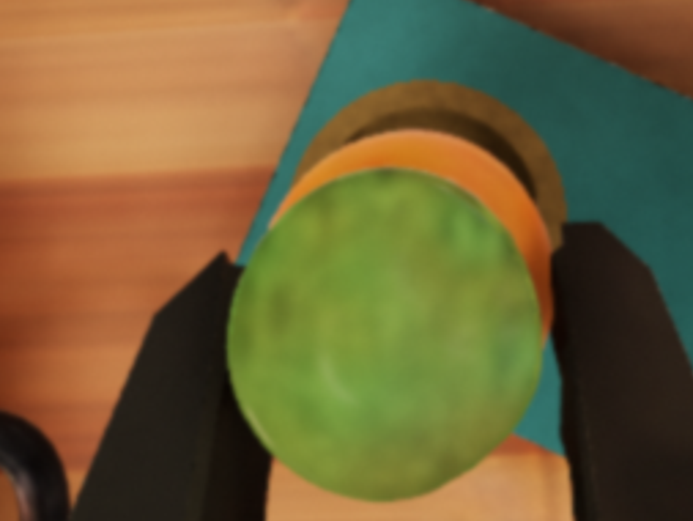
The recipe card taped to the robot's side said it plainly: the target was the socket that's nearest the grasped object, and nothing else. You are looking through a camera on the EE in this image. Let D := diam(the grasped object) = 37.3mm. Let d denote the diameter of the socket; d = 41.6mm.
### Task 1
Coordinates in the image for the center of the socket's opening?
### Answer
(426, 220)
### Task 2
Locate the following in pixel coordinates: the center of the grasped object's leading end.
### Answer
(415, 261)
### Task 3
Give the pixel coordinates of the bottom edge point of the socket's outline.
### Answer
(426, 333)
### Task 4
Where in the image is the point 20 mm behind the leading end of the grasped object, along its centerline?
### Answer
(404, 290)
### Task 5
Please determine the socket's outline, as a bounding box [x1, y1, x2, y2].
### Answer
[313, 107, 540, 333]
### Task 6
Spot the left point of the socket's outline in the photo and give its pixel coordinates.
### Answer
(312, 218)
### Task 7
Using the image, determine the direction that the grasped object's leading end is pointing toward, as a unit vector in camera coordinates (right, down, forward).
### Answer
[0.07, 0.08, 0.99]
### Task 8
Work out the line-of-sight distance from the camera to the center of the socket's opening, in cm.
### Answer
18.6 cm
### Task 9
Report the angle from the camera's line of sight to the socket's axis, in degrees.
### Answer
14
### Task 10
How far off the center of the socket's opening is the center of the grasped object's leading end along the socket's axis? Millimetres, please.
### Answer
Can't tell exactly from nearly end-on: about 29 to 48 mm. A look from the side would settle it.
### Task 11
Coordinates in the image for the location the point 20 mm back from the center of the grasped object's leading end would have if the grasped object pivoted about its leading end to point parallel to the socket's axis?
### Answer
(404, 306)
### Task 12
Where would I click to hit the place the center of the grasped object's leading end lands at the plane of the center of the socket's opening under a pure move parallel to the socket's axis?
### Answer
(431, 198)
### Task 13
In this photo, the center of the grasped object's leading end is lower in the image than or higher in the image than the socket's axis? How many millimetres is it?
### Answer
4.0 mm higher
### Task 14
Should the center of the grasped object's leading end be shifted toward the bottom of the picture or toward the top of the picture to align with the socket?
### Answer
Down
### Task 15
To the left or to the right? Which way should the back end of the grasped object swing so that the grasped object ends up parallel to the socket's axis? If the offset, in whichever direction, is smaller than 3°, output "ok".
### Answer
ok
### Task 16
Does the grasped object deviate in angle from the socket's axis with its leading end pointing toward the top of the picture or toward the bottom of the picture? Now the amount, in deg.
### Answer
6° down
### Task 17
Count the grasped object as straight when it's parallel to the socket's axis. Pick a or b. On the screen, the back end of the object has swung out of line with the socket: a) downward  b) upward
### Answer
b
